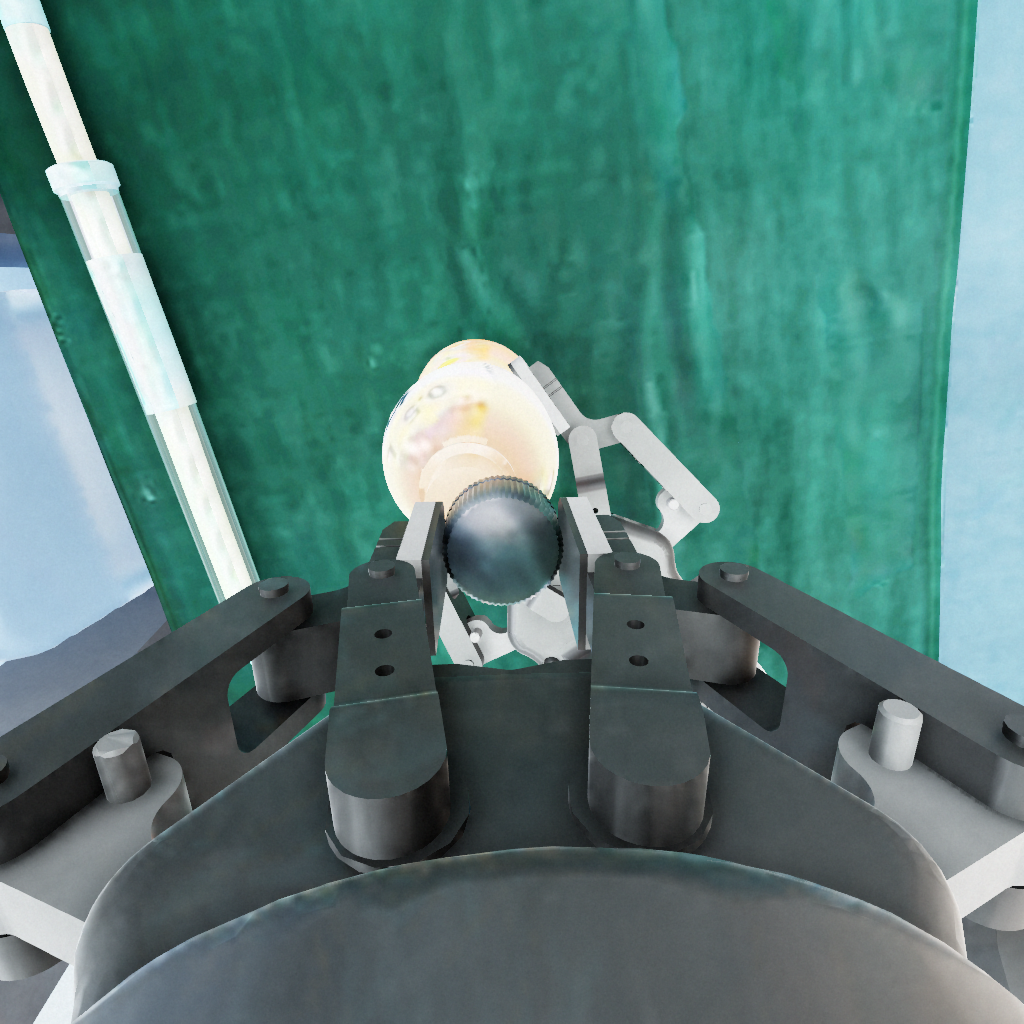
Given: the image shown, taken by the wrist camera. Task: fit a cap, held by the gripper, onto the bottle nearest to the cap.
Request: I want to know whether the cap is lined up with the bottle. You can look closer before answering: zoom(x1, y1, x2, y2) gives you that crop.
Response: zoom(380, 400, 640, 660)
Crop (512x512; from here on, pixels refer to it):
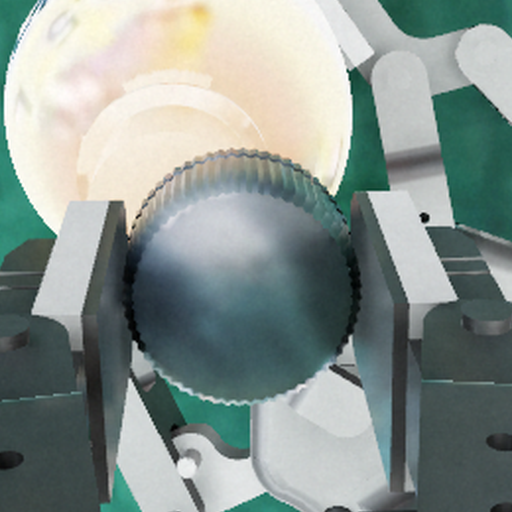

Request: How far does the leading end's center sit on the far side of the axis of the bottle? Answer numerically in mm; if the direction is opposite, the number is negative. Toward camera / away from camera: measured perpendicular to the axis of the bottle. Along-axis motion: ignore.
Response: -0.4

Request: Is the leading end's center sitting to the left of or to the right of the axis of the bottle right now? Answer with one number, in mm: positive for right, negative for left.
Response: +9.6

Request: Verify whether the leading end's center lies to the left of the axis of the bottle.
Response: no

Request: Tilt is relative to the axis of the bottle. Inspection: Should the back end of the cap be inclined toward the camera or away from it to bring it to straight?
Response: The back end should be inclined 4° away from the camera.

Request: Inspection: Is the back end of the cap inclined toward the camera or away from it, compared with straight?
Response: The back end is inclined 4° toward the camera.
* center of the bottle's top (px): [171, 213]
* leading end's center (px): [239, 257]
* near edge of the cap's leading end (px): [242, 147]
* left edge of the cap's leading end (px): [126, 255]
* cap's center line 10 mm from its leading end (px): [241, 280]
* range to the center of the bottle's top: 18.7 cm
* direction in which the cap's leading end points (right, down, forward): [-0.04, -0.27, 0.96]
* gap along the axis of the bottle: 18.3 mm
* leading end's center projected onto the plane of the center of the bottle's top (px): [237, 212]
